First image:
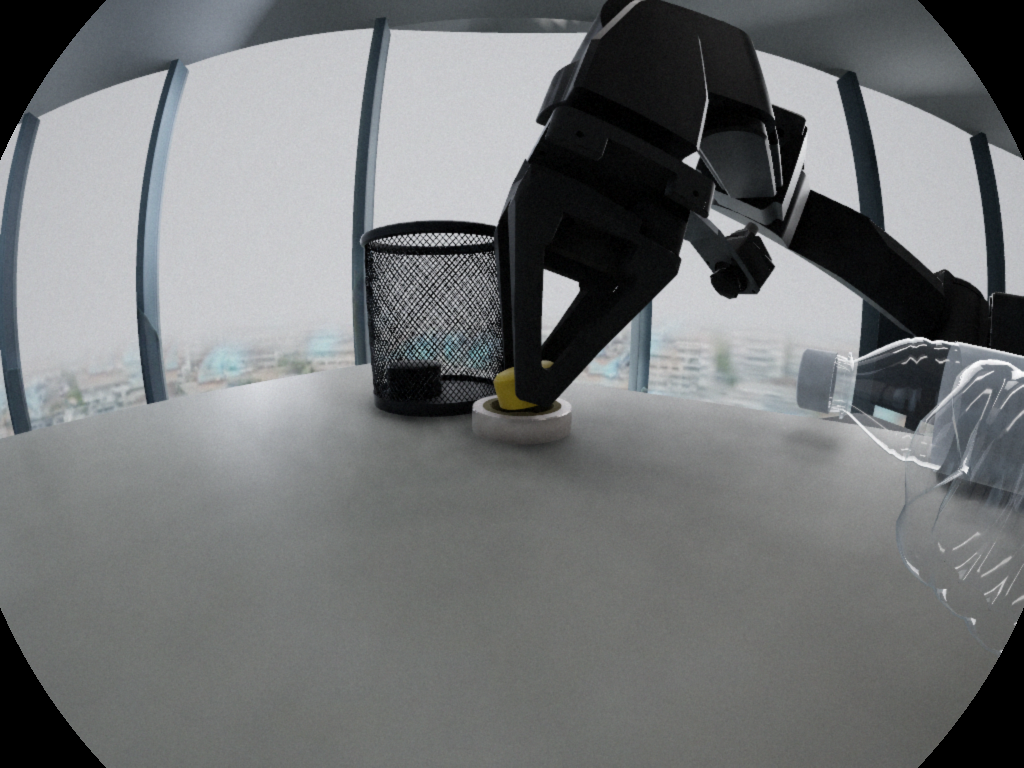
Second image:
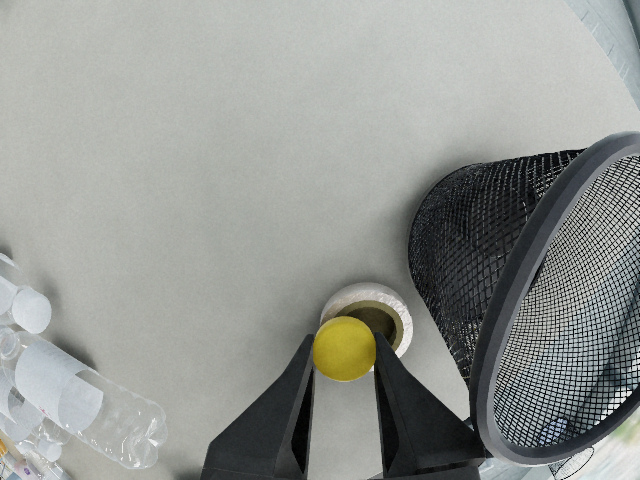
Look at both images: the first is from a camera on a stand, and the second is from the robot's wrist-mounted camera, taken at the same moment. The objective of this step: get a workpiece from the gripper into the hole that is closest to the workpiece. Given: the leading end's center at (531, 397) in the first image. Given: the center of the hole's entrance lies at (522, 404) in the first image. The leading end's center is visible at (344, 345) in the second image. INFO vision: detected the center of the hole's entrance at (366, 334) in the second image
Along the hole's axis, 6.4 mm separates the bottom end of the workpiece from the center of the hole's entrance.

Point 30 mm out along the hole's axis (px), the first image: (522, 341)
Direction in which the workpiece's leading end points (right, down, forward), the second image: [0.07, 0.06, 1.00]
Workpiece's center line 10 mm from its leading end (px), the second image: (344, 351)
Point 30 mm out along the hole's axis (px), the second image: (371, 370)
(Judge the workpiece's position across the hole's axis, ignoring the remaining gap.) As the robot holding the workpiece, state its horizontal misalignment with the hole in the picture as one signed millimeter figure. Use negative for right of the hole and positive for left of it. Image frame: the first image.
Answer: -4.2 mm
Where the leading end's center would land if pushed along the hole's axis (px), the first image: (531, 411)
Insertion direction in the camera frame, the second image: [0.07, -0.20, 0.98]
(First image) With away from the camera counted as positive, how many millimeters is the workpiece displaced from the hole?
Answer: -10.4 mm
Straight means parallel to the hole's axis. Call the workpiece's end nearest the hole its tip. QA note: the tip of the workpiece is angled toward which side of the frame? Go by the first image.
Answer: Right
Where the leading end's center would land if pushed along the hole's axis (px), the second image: (344, 338)
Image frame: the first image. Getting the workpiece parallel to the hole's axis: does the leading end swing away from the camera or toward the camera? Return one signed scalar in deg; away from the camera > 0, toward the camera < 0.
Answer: -2
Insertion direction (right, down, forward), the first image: [0.00, 0.98, 0.21]
